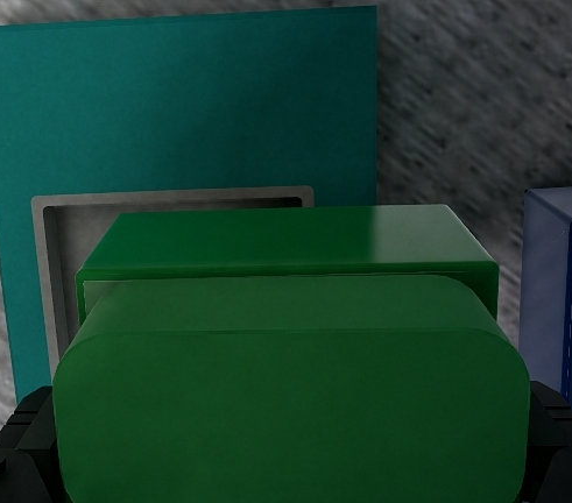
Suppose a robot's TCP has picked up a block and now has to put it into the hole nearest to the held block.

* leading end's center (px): (284, 361)
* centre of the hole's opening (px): (179, 324)
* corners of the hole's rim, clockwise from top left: (41, 205), (302, 196), (308, 435), (67, 438)
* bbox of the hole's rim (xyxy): [41, 196, 308, 438]
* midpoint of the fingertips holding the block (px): (284, 408)
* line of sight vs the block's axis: 24°
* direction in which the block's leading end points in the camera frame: [0.07, -0.28, 0.96]
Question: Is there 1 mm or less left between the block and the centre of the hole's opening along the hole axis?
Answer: no
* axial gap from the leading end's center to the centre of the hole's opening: 44 mm
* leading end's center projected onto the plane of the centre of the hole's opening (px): (281, 291)
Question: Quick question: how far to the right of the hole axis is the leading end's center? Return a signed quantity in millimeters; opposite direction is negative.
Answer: +25
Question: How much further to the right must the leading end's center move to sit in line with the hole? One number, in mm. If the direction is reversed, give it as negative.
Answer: -25
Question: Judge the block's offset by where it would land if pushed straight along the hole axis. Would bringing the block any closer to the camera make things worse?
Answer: Yes
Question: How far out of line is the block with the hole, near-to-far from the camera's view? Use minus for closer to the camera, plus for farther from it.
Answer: -13 mm
